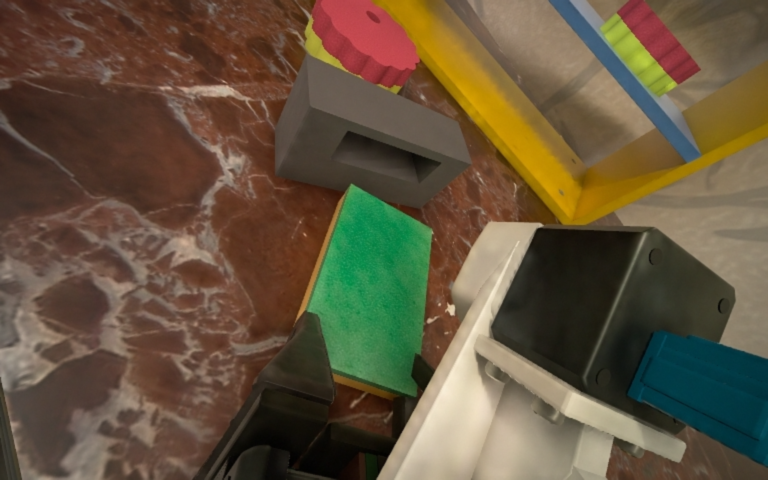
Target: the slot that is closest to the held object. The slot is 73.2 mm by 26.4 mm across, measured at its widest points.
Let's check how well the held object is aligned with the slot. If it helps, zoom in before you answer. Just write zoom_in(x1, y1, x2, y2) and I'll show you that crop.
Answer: zoom_in(230, 50, 620, 440)
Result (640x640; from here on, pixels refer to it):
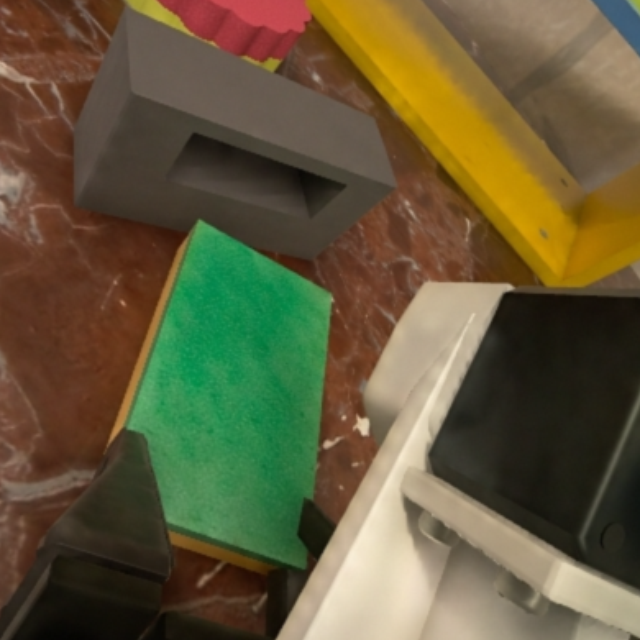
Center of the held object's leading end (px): (256, 270)
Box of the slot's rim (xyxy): [162, 131, 348, 220]
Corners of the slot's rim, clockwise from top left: (193, 131), (348, 184), (310, 220), (162, 179)
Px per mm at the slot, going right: 2.5
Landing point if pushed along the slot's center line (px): (249, 231)
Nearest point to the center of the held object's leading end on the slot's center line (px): (268, 225)

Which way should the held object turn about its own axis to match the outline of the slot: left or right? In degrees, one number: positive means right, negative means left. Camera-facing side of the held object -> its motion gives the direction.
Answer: 1.1

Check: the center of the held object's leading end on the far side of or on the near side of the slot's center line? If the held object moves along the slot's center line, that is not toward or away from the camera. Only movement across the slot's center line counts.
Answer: Far side

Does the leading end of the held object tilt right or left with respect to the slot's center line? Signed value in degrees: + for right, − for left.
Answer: 16.0

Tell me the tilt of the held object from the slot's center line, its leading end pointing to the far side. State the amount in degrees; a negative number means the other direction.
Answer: 15.2

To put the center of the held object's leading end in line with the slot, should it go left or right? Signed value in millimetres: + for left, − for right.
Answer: -8.4

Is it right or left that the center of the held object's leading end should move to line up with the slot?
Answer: Right
